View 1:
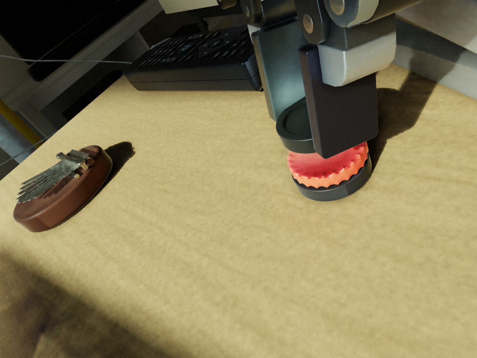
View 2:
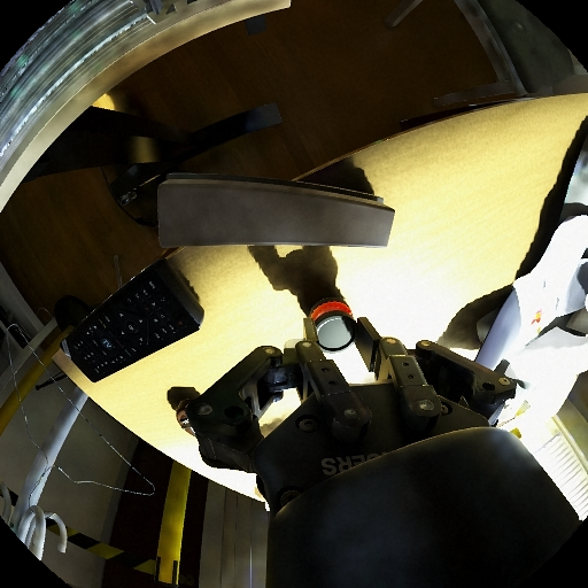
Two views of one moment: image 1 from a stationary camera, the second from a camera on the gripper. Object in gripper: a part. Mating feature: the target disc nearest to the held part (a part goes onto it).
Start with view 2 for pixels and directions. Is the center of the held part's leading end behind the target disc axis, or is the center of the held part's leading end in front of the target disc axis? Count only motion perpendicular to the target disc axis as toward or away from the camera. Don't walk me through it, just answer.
in front
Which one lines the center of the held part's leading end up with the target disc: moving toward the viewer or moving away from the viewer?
away
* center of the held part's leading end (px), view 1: [320, 126]
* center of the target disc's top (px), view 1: [323, 148]
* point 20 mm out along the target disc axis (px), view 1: [308, 108]
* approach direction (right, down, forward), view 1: [0.43, 0.67, 0.60]
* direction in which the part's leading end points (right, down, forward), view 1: [0.42, 0.70, 0.58]
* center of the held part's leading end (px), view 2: [334, 329]
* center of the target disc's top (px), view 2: [332, 324]
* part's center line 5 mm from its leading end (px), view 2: [335, 334]
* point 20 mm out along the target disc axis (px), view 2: [338, 342]
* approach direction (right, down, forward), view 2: [-0.06, -0.48, 0.88]
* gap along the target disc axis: 9.4 mm
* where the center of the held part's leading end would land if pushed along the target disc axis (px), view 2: [331, 322]
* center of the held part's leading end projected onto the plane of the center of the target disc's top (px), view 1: [327, 144]
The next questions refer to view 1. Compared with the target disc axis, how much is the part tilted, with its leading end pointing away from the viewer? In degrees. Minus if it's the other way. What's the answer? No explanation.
-2
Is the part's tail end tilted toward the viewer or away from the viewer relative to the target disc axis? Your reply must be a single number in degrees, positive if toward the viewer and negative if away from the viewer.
-2
